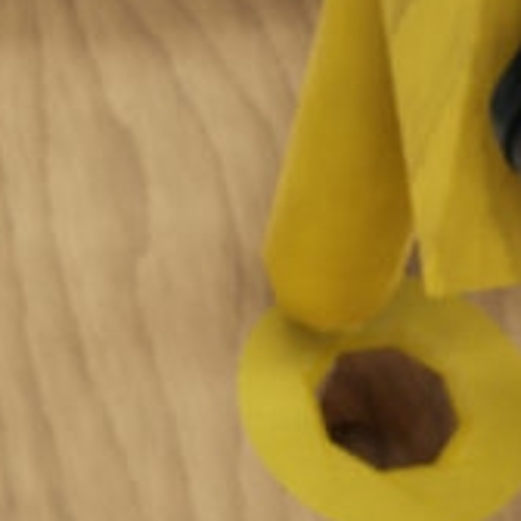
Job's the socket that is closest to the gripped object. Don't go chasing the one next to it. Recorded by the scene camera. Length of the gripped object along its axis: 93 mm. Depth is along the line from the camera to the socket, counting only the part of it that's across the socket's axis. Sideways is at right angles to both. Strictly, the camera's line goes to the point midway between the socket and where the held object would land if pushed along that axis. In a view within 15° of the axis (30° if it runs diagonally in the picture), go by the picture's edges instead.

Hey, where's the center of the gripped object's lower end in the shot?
[323, 290]
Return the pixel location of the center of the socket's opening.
[391, 400]
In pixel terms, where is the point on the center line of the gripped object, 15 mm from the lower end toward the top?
[362, 162]
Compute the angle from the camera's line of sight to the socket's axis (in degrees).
34.3
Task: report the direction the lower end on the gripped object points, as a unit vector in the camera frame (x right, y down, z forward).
[-0.13, 0.51, 0.85]
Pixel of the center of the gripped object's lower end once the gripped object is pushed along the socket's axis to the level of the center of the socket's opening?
[315, 311]
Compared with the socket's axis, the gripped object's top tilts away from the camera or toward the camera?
Away
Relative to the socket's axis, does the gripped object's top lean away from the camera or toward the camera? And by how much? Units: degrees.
2.3° away
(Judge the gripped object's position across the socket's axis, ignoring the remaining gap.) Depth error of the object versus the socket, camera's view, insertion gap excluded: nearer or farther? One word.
farther
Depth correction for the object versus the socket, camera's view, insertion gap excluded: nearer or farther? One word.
nearer
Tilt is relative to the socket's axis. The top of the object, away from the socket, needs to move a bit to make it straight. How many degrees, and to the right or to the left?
3.2° to the right
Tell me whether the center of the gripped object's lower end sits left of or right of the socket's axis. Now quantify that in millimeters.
8.2 mm left
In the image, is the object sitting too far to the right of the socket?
No
